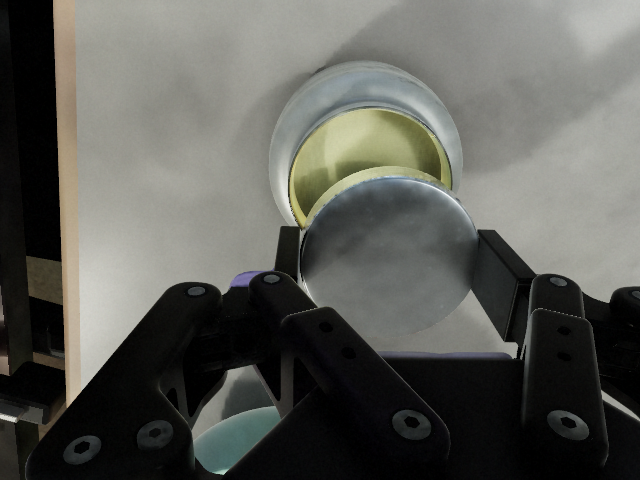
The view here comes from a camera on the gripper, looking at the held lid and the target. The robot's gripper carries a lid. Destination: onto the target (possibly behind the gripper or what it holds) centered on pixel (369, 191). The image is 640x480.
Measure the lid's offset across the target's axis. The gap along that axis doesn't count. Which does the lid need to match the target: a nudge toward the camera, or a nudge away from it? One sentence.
It needs a nudge toward the camera.
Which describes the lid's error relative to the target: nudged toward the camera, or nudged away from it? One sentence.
It's nudged away from the camera.
